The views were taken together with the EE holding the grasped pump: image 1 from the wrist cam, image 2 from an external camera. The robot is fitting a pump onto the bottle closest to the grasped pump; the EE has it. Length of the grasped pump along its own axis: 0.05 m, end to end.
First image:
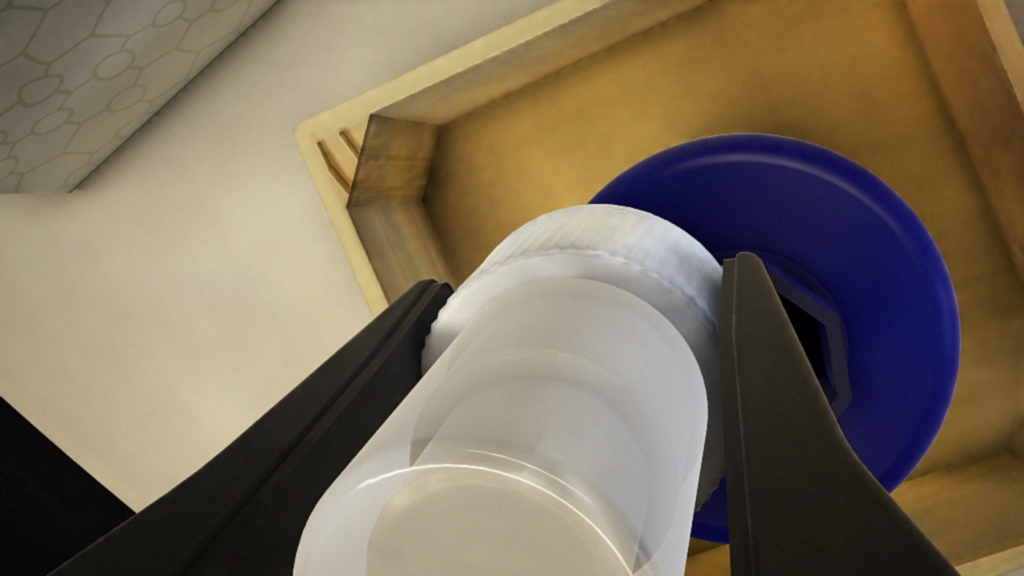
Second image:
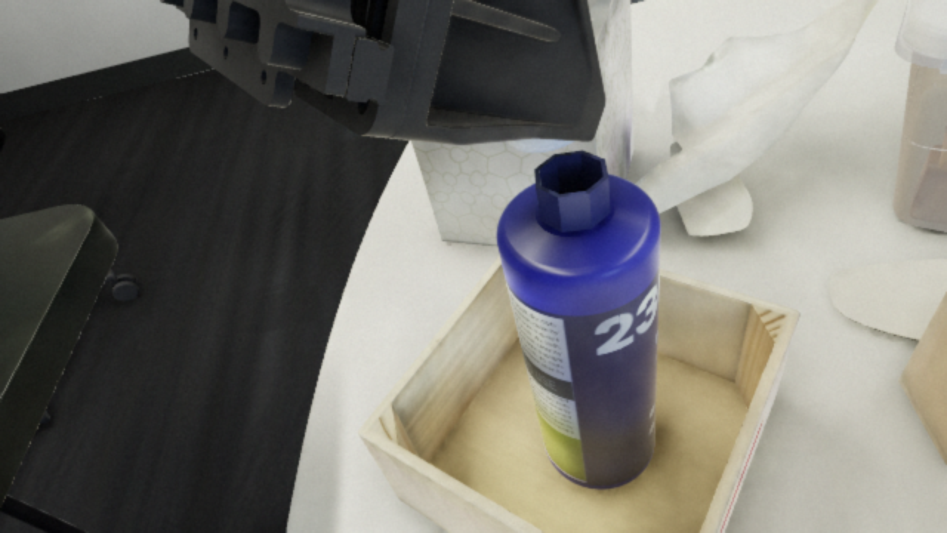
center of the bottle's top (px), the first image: (743, 374)
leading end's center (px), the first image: (601, 344)
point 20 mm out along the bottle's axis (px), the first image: (747, 415)
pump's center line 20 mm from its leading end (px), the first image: (566, 421)
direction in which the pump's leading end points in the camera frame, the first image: [0.22, -0.26, 0.94]
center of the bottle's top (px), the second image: (570, 172)
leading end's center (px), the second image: (549, 121)
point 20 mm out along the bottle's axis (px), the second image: (564, 112)
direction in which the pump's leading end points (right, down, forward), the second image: [0.34, 0.62, 0.70]
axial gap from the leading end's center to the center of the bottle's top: 9.3 mm
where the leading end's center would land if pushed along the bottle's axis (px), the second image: (552, 147)
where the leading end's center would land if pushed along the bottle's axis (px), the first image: (610, 331)
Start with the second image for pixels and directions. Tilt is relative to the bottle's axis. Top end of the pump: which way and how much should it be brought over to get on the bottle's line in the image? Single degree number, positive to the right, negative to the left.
8.9°
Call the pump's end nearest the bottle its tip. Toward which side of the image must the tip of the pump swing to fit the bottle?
Left
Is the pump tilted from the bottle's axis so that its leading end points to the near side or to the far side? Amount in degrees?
far side, 3.6°
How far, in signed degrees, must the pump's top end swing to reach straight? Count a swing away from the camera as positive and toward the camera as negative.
+3.6°
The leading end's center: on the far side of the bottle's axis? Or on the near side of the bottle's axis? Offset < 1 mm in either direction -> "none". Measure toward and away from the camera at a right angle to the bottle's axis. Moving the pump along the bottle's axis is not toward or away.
far side
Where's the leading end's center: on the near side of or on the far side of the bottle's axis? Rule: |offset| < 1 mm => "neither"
far side
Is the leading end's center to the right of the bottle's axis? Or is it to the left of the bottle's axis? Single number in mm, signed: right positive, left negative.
-4.3
